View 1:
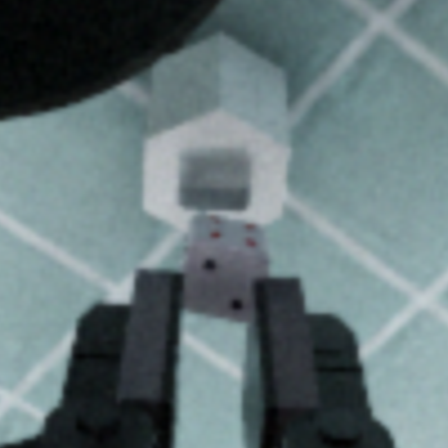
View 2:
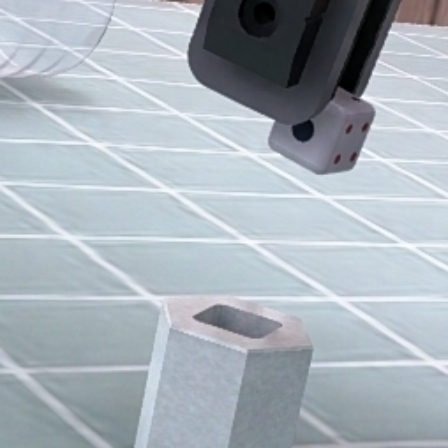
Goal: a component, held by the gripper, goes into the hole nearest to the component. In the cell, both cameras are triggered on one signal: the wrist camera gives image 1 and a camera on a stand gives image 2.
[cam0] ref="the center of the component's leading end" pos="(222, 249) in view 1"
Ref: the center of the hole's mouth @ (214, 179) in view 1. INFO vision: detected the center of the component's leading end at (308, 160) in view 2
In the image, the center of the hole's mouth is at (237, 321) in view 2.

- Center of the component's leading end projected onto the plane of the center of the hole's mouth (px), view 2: (271, 334)
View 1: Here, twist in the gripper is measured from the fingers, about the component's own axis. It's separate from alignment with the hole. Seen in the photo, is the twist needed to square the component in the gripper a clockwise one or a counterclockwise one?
It's a counterclockwise twist.
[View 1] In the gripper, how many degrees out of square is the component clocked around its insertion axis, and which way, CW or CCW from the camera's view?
10.8° CW
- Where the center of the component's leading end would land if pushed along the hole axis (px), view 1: (223, 146)
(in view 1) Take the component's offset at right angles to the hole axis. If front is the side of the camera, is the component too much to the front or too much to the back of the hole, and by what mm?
Too much to the front, 6.3 mm.
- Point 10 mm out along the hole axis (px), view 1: (214, 213)
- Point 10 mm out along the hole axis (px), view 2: (249, 262)
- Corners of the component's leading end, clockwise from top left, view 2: (260, 146), (297, 142), (355, 174), (319, 179)
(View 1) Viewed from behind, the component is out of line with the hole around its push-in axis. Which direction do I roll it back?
Counterclockwise
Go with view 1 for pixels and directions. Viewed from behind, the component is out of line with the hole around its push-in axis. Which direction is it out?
Clockwise
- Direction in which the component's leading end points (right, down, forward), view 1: [0.07, -0.51, 0.86]
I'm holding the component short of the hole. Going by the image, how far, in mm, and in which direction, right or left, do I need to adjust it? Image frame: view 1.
1.4 mm, left
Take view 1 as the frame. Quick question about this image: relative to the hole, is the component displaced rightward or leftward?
It's displaced rightward.
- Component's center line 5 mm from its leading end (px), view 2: (319, 131)
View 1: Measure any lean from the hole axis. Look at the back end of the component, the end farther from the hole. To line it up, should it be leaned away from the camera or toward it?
Away
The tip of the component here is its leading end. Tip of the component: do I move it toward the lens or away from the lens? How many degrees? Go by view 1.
Toward the lens, 9.5°
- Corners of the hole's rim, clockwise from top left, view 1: (179, 145), (255, 150), (249, 213), (175, 208)
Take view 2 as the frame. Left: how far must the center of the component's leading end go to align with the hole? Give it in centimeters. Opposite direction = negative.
0.57
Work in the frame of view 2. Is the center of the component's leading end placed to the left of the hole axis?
No
